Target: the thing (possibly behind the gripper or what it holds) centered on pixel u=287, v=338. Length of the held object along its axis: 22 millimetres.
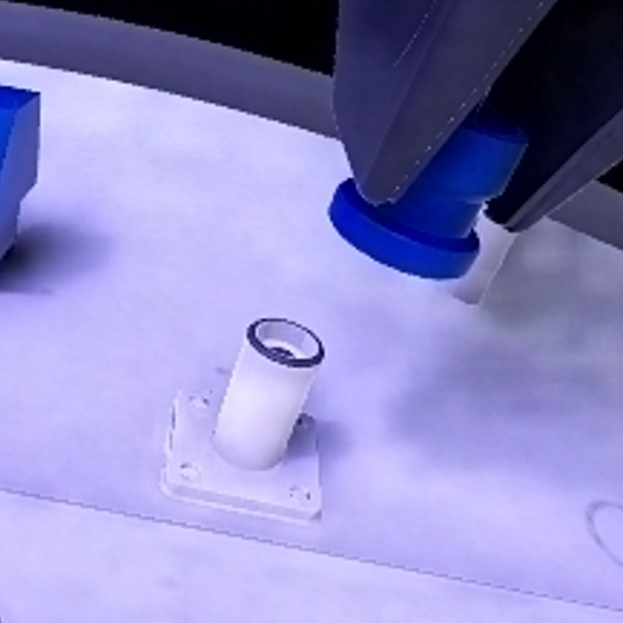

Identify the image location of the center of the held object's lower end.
(398, 240)
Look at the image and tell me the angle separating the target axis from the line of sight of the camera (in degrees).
60°
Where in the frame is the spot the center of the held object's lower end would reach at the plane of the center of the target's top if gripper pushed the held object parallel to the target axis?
(345, 356)
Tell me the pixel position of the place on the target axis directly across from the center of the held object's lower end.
(335, 218)
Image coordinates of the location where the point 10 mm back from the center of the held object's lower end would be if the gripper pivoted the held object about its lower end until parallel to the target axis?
(441, 150)
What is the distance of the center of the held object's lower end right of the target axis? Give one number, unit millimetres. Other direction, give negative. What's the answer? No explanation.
6.3
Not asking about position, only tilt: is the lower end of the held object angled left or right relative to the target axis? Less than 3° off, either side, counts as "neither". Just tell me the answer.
neither
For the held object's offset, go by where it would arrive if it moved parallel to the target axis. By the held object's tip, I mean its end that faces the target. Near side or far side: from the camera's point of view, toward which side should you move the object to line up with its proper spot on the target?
Near side
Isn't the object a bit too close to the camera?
No
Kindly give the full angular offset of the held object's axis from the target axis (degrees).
1°
